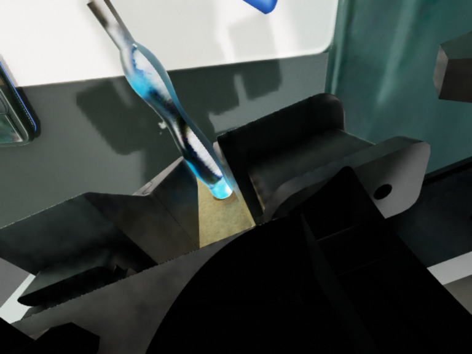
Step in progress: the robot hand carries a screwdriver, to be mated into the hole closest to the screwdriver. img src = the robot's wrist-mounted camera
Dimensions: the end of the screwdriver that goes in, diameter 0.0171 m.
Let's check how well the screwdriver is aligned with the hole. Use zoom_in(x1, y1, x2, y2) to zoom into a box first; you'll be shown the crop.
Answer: zoom_in(180, 70, 320, 210)
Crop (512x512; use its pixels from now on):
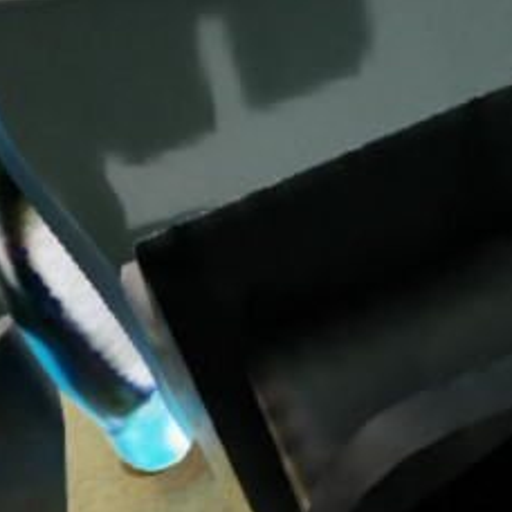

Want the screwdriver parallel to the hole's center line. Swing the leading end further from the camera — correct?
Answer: No

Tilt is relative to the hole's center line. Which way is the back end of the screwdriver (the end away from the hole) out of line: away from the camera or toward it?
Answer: Toward it

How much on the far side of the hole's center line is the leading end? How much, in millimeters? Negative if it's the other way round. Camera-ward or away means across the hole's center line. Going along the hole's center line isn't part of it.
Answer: -9

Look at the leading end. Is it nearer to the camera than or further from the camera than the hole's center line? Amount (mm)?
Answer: Nearer, 9 mm
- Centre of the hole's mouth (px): [156, 449]
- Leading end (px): [161, 442]
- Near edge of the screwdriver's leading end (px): [176, 467]
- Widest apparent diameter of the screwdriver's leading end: 69 px
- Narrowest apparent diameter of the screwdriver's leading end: 55 px
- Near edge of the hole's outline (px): [166, 469]
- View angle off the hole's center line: 57.0°
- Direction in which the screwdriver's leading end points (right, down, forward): [0.28, 0.56, 0.78]
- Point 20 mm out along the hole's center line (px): [119, 377]
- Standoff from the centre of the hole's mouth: 6 mm
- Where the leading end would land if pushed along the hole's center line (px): [173, 465]
